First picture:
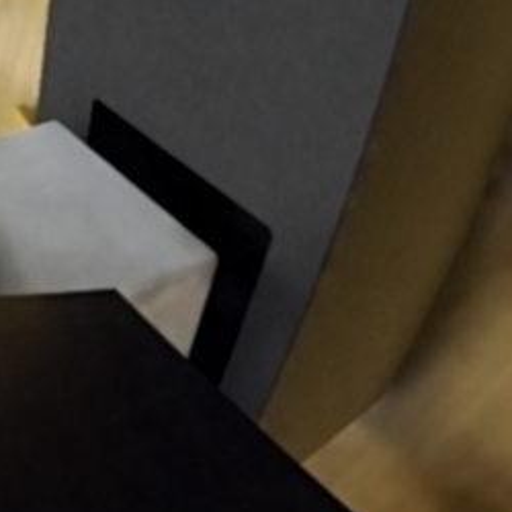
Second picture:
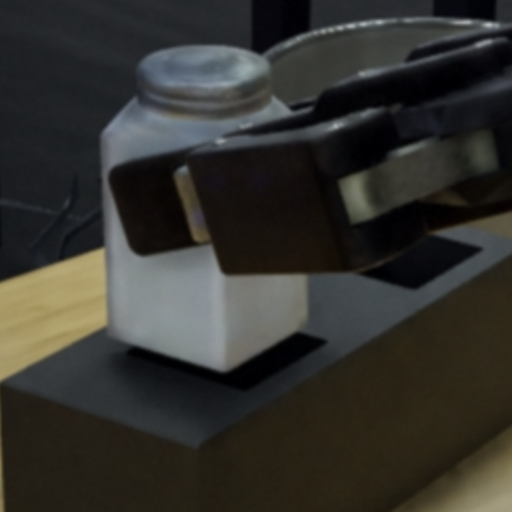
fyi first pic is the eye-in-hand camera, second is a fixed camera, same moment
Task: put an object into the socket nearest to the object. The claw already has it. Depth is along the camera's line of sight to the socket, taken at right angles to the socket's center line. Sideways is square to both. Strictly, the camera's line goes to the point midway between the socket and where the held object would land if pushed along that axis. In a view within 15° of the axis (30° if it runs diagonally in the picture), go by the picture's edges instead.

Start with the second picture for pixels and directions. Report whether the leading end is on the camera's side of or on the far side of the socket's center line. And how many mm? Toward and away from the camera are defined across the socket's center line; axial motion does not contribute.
Camera's side, 1 mm
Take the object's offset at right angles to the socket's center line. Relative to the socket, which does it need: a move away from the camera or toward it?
away
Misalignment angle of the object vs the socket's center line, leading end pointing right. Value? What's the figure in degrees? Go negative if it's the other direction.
0
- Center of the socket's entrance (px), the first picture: (153, 254)
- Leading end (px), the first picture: (112, 271)
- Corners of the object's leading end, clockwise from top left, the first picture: (55, 116), (222, 254), (168, 420), (34, 280)
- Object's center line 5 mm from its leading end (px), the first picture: (85, 282)
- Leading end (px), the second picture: (208, 331)
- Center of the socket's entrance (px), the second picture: (227, 347)
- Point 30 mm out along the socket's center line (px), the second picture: (226, 231)
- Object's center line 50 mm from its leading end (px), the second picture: (205, 133)
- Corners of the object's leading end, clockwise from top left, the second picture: (105, 337), (192, 291), (309, 325), (225, 374)
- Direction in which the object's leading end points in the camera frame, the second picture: [-0.03, 0.91, 0.41]
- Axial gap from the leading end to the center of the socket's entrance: 5 mm
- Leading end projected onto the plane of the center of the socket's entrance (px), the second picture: (208, 349)
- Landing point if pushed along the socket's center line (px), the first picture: (136, 260)
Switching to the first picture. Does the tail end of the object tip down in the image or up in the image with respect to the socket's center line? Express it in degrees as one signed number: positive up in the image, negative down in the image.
0
